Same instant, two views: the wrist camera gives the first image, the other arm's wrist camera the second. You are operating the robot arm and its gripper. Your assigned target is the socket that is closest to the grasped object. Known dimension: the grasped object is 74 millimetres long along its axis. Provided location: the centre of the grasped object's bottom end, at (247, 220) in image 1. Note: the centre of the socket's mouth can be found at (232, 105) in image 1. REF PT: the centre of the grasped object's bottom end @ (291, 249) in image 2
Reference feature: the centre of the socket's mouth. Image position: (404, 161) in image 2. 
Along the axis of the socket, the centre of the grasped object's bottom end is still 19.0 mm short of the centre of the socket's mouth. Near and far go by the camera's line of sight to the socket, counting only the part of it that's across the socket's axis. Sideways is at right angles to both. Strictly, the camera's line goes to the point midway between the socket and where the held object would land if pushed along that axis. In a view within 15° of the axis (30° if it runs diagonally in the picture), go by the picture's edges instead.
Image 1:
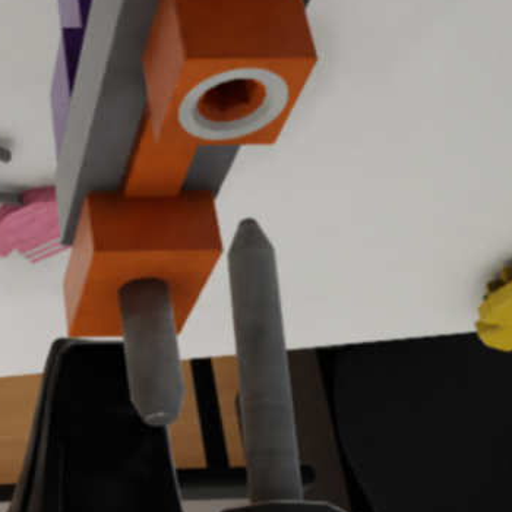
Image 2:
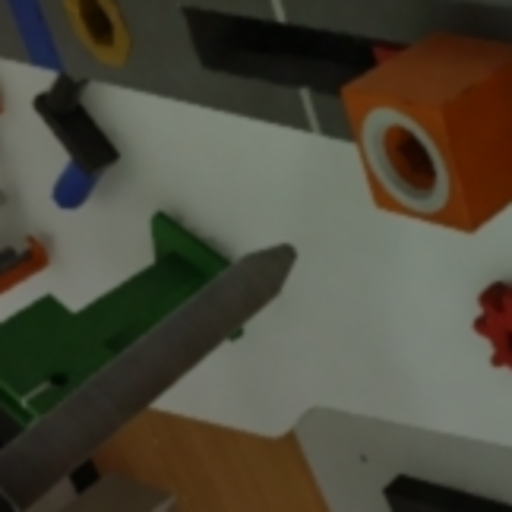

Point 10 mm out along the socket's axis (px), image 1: (244, 163)
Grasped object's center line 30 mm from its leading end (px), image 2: (73, 430)
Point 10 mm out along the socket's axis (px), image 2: (344, 202)
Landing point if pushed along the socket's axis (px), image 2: (409, 168)
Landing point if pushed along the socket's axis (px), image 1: (224, 108)

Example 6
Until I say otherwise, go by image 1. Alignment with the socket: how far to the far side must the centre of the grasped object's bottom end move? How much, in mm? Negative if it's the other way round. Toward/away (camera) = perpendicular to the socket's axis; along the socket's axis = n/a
-0.2

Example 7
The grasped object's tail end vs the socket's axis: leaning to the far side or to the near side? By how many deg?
Far side, 2.0°

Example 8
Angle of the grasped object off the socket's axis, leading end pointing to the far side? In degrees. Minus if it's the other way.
-2.0

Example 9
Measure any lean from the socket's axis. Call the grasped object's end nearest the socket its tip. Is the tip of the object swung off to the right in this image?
Yes.

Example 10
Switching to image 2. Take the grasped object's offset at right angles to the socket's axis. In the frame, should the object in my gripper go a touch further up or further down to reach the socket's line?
up

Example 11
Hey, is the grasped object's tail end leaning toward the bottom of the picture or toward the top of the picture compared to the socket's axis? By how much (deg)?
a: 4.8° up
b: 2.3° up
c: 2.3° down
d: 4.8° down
d
